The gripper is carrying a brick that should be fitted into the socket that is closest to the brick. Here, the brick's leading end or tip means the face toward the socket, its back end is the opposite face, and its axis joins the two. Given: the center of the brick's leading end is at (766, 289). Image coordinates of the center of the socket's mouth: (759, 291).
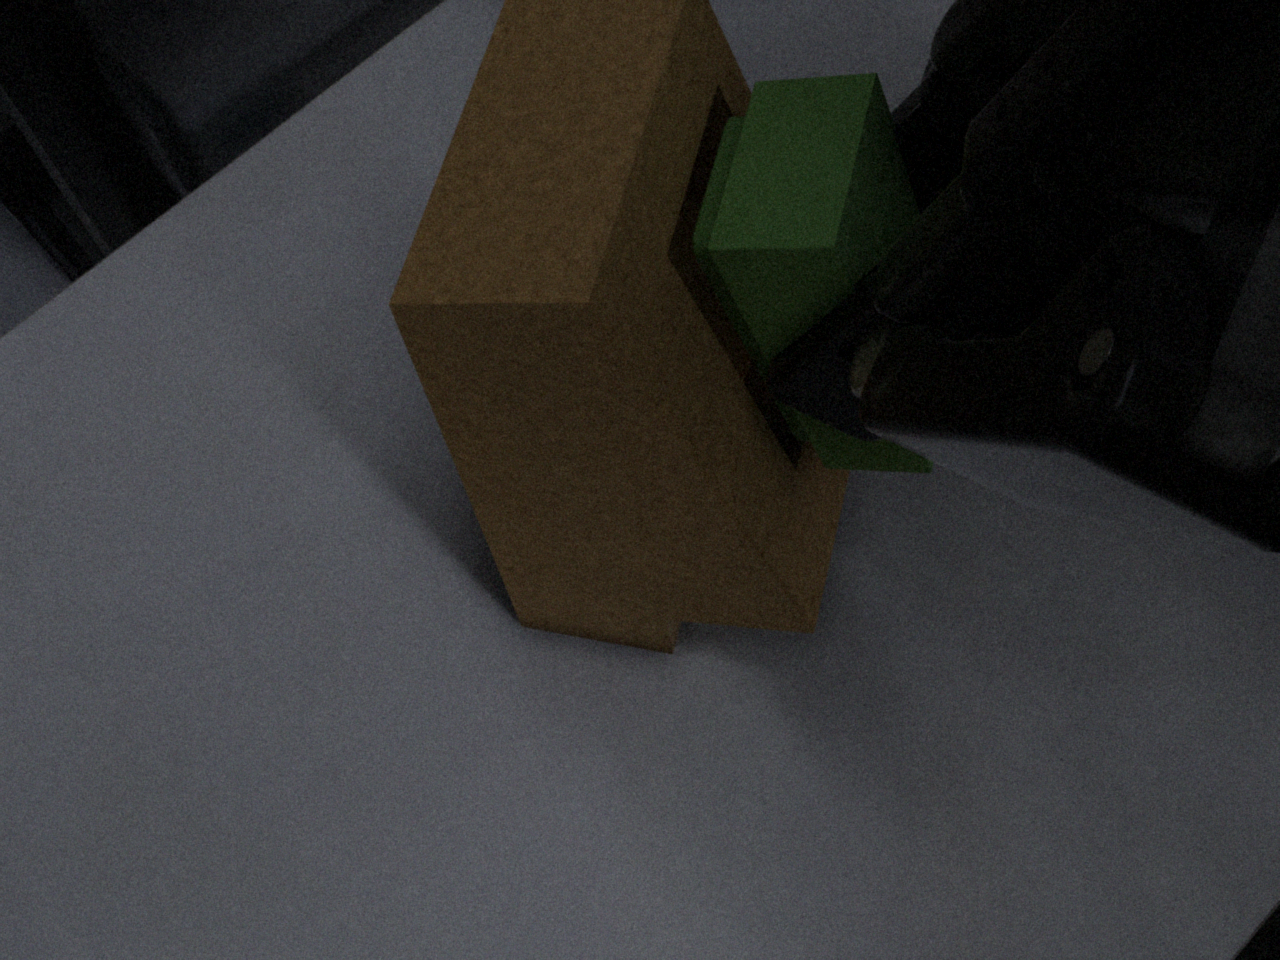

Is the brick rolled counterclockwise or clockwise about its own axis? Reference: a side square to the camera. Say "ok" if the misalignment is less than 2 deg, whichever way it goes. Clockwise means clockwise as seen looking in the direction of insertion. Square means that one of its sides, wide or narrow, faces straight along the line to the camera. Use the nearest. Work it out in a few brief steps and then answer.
Across its leading end, its midline runs from (748, 356) to (782, 225)
Square to the camera, that would run from (765, 369) to (766, 208)
So it's rolled about 36° clockwise
So: Clockwise

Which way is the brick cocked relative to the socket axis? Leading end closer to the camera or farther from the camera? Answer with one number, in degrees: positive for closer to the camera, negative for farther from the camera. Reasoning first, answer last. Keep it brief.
If it were straight, the brick would be seen about 68° from end-on
It's seen about 69° from end-on
Its back end leans 69 - 68 = 1° farther from the camera, so its leading end points closer to the camera
So: +1

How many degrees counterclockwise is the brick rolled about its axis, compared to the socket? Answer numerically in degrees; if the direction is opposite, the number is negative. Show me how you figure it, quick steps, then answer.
Across its leading end, its midline runs from (748, 356) to (782, 225)
Matched to the socket, that would run from (748, 356) to (782, 225)
So it's rolled about 0°
So: 0

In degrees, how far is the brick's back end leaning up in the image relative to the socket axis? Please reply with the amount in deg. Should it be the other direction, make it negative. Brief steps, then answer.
Leading end at (766, 289)
10 mm back along its center line: (823, 289)
If it were straight, that would be at (823, 288)
The difference has a component of 0.3 px down in the image
At about 6.17 px/mm, that's 0.3 / 6.17 = 0.0 mm
Its back end leans asin(0.0 / 10) = 0° that way
So: 0

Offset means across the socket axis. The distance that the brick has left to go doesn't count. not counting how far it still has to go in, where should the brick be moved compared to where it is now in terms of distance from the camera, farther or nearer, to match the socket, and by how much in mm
farther, 1.9 mm

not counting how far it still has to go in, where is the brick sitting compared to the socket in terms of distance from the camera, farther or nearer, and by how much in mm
nearer, 1.9 mm

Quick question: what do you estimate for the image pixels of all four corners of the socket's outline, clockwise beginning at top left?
(717, 83), (831, 319), (795, 470), (667, 255)

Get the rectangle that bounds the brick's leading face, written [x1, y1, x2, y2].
[687, 107, 828, 447]

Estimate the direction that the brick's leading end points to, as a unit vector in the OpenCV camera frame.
[-0.90, -0.05, 0.44]

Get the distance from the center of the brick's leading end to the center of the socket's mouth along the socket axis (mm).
1.9 mm

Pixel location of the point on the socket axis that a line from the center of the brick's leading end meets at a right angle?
(770, 291)

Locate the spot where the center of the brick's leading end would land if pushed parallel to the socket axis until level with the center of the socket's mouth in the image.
(755, 289)
